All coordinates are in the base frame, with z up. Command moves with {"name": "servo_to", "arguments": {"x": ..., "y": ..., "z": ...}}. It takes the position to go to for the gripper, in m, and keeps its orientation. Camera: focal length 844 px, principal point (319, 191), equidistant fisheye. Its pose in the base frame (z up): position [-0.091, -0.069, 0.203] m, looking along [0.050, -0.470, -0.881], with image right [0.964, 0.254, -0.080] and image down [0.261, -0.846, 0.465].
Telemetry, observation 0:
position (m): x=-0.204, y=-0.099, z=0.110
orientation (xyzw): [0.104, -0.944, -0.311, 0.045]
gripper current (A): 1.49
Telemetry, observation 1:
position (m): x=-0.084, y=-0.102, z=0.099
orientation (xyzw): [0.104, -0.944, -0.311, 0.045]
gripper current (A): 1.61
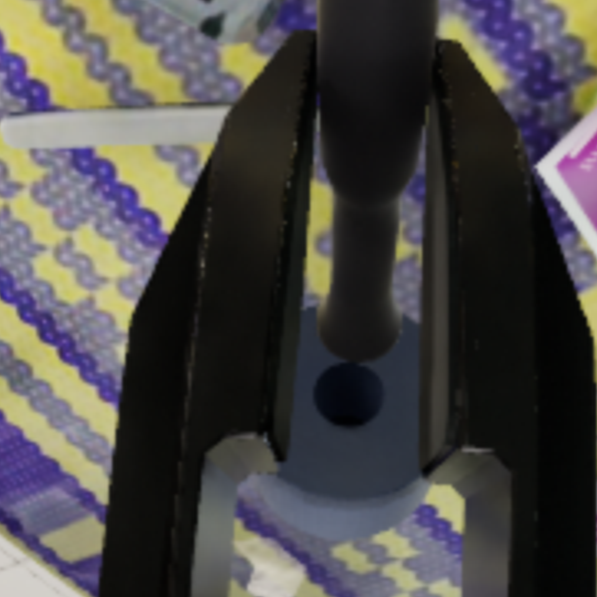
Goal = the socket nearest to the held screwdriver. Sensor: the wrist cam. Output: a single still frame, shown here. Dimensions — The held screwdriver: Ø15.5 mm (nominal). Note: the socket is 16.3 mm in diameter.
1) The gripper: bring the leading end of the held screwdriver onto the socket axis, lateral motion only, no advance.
{"name": "servo_to", "arguments": {"x": -0.085, "y": -0.100, "z": 0.095}}
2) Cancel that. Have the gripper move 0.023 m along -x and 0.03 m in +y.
{"name": "servo_to", "arguments": {"x": -0.107, "y": -0.072, "z": 0.099}}
